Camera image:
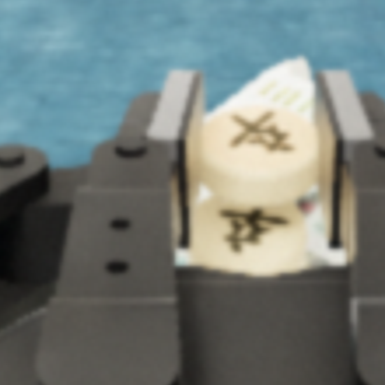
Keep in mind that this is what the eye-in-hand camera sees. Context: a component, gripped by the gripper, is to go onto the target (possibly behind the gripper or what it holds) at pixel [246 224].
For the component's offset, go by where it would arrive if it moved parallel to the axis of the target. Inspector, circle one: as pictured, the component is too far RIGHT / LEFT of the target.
Right
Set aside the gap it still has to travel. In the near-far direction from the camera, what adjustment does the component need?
Move it nearer the camera.
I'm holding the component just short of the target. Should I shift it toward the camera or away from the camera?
I should shift it toward the camera.
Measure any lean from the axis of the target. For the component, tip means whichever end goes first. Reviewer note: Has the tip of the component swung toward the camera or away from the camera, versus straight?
The tip has swung 6° toward the camera.
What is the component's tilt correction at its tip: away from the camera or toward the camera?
The tip needs 6° away from the camera.
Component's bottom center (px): x=258, y=172
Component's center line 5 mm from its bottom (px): x=259, y=153
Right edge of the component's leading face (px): x=319, y=171
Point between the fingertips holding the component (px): x=258, y=126
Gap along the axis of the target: 9.5 mm
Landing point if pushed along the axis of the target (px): x=259, y=203
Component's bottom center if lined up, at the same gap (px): x=245, y=193
